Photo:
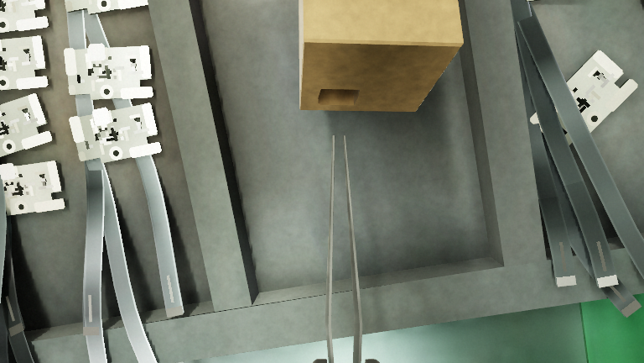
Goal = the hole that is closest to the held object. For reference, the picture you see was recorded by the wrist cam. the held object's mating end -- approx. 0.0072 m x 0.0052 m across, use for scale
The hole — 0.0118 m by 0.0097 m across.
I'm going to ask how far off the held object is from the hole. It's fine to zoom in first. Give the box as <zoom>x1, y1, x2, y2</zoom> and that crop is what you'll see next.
<zoom>210, 10, 430, 230</zoom>
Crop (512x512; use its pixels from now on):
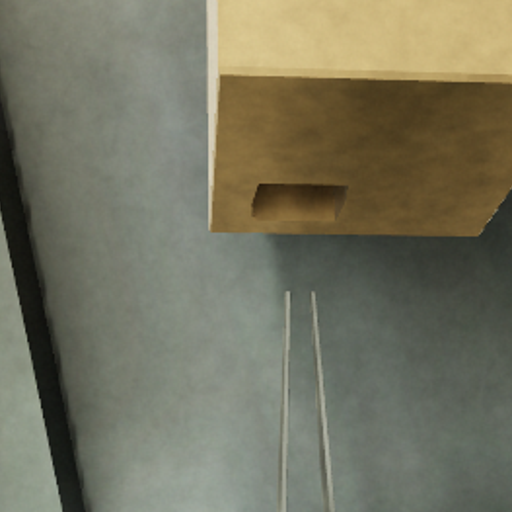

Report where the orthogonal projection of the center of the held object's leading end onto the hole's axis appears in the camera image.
(301, 297)

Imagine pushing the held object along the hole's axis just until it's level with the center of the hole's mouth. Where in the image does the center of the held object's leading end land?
(296, 197)

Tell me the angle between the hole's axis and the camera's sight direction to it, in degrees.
63 degrees

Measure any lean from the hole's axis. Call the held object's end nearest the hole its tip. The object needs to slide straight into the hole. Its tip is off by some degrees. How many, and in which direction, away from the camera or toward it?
7 degrees, toward the camera.

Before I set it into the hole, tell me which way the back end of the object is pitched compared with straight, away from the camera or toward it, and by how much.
Away from the camera by 7°

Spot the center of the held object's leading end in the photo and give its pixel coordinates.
(300, 292)

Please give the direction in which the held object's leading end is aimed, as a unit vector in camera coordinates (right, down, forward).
[-0.01, -0.99, 0.15]

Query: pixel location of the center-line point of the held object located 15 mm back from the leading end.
(302, 415)

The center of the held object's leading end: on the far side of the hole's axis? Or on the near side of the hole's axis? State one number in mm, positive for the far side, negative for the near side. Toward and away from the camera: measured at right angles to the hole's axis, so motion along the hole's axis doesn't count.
-2

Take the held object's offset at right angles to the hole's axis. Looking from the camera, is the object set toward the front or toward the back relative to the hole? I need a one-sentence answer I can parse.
It is set toward the front.

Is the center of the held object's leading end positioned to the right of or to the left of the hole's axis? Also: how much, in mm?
0 mm

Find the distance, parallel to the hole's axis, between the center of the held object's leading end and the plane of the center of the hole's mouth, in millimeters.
13 mm

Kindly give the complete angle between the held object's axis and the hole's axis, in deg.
7 degrees
